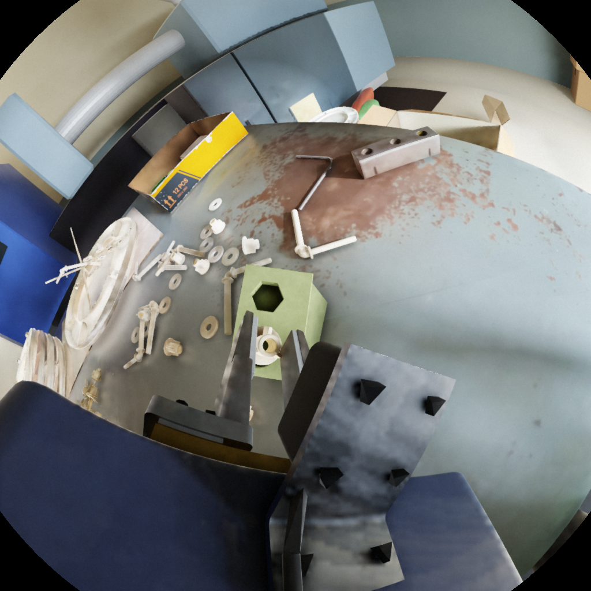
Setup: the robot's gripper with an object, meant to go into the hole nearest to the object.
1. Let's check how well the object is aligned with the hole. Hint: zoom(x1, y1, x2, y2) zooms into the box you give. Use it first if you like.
zoom(200, 300, 300, 400)
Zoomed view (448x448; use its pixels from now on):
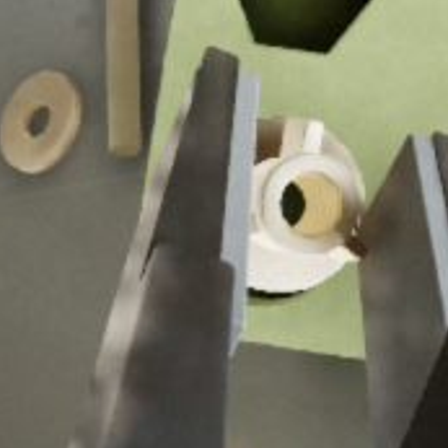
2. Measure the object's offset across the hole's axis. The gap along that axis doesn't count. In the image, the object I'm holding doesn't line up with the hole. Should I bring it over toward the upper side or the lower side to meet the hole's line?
lower
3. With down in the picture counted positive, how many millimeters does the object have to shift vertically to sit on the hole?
4.3 mm
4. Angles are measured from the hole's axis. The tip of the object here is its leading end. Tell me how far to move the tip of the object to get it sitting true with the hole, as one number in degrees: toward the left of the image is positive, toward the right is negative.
-18.0°
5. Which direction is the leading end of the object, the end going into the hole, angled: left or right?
left
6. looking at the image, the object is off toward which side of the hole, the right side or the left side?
the right side
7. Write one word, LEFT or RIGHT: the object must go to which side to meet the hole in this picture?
LEFT
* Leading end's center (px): [277, 204]
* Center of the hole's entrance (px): [261, 228]
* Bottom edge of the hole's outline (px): [261, 306]
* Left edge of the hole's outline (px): [183, 226]
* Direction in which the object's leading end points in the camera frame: [-0.34, 0.19, 0.92]
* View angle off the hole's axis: 6.6 deg
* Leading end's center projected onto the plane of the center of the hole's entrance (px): [292, 201]
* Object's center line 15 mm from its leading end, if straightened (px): [266, 206]
